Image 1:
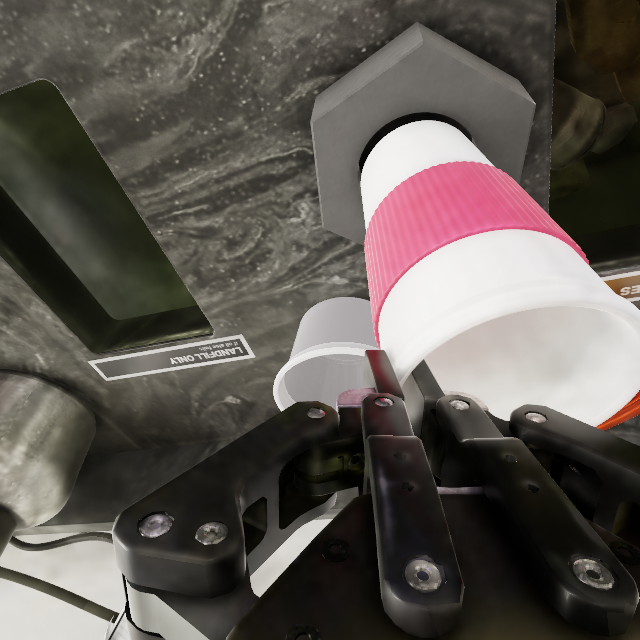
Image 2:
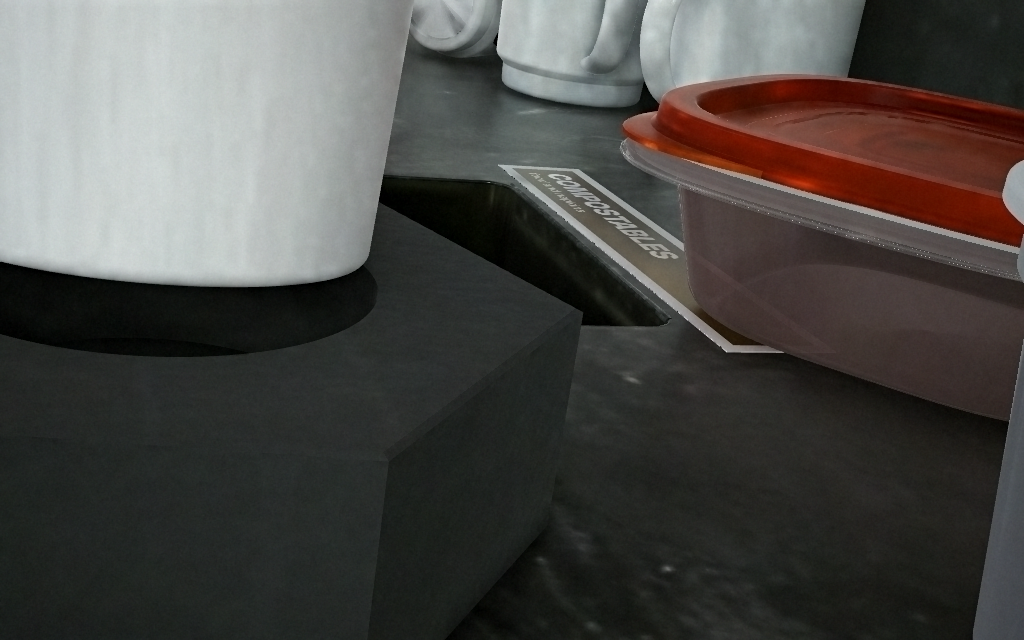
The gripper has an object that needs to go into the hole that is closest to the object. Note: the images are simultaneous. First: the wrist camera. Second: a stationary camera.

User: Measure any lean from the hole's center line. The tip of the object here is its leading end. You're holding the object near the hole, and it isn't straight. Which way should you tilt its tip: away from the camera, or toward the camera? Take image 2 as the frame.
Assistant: away
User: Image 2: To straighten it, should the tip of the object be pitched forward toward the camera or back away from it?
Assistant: The tip should be pitched back away from the camera.
